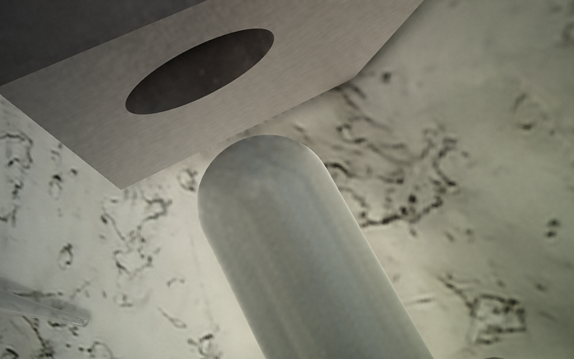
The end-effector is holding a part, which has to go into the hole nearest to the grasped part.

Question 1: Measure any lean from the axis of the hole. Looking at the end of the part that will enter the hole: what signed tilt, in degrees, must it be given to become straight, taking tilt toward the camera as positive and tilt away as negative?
3.2°
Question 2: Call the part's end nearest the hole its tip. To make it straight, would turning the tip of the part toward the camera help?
Yes
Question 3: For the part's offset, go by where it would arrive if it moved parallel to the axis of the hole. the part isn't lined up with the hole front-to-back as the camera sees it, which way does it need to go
forward, toward the camera
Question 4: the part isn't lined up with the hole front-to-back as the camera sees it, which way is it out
back, away from the camera
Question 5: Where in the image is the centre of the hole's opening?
(202, 74)
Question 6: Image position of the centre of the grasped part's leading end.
(235, 144)
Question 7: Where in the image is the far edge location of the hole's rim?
(211, 93)
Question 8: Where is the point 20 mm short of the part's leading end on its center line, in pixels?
(331, 325)
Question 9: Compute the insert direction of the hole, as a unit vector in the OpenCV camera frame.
[-0.46, -0.88, 0.04]
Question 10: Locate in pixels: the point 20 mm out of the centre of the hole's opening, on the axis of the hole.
(303, 268)
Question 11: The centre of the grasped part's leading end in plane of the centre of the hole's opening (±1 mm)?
No
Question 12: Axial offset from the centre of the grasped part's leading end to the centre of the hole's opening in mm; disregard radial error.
6.5 mm
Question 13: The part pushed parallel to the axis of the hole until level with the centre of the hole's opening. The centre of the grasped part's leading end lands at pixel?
(205, 86)
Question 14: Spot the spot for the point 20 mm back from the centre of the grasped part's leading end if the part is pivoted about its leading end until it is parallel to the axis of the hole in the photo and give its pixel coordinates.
(329, 324)
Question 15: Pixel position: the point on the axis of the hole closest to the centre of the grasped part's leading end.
(234, 136)
